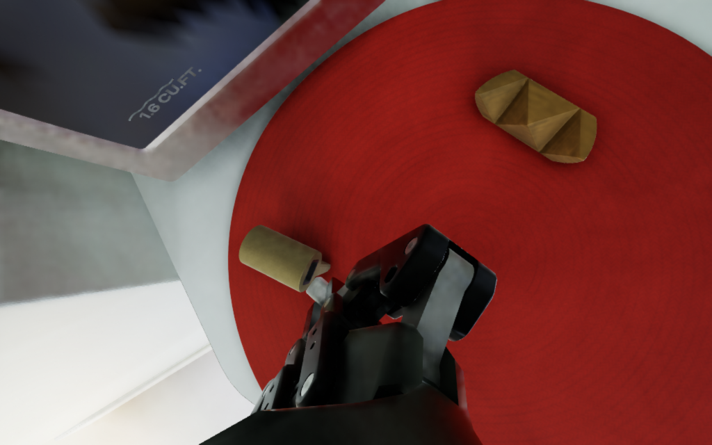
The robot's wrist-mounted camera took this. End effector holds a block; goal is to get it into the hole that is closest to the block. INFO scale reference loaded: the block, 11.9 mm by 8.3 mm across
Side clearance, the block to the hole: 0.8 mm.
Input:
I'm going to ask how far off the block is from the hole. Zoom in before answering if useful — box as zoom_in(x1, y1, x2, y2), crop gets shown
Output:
zoom_in(270, 240, 370, 340)
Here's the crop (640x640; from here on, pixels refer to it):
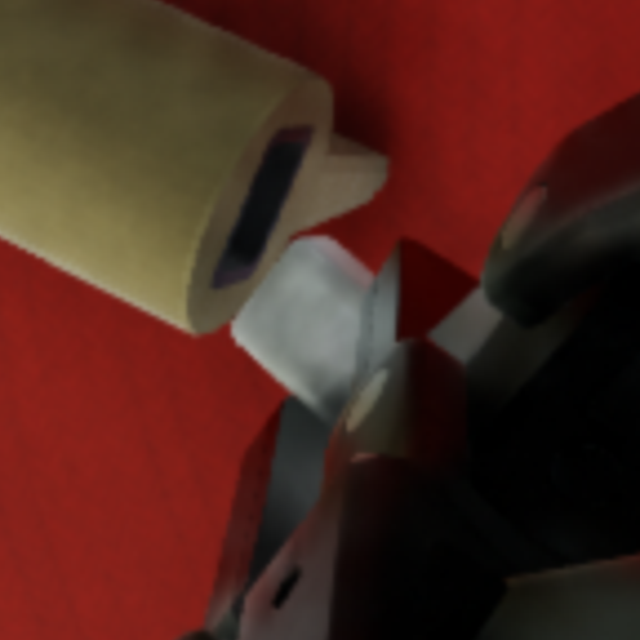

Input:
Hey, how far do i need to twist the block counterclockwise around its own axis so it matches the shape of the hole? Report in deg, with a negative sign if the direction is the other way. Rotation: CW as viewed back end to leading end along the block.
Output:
2

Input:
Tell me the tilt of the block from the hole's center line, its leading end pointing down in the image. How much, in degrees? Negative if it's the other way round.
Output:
-14

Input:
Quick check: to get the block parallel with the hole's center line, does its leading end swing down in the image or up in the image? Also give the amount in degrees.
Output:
Down, 14°
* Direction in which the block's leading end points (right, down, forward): [-0.76, -0.58, 0.30]

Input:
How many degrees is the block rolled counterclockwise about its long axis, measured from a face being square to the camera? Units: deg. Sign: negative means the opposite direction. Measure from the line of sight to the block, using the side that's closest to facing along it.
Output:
17

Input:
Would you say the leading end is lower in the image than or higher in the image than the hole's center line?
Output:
Lower
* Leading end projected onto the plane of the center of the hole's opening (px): (234, 259)
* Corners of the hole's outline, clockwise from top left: (272, 144), (307, 140), (255, 264), (217, 275)
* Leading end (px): (275, 280)
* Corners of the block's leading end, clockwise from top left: (294, 231), (328, 229), (256, 326), (219, 332)
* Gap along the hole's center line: 4.6 mm
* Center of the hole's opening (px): (263, 205)
